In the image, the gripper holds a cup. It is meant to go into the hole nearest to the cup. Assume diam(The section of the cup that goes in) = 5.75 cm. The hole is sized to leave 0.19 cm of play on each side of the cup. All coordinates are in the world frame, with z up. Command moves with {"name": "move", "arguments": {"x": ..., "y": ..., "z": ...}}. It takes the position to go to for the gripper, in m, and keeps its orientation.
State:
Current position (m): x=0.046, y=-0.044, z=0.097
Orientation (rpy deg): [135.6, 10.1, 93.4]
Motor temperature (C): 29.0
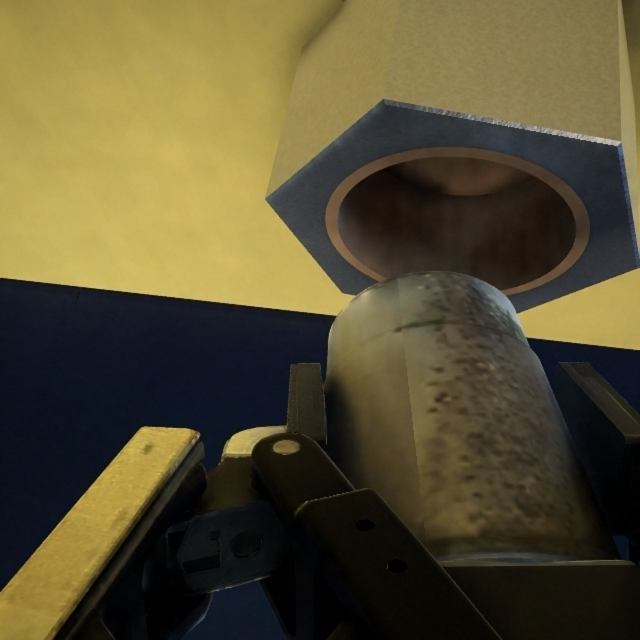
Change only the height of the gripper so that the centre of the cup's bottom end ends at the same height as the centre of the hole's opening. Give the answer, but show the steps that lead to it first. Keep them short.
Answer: Now at x=0.046, y=-0.044, z=0.097
Move by x=0.000, y=0.000, z=-0.023
x: 0.046 + 0.000 = 0.046
y: -0.044 + 0.000 = -0.044
z: 0.097 - 0.023 = 0.074
Final answer: {"name": "move", "arguments": {"x": 0.046, "y": -0.044, "z": 0.074}}

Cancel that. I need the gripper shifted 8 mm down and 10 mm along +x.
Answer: {"name": "move", "arguments": {"x": 0.056, "y": -0.044, "z": 0.089}}
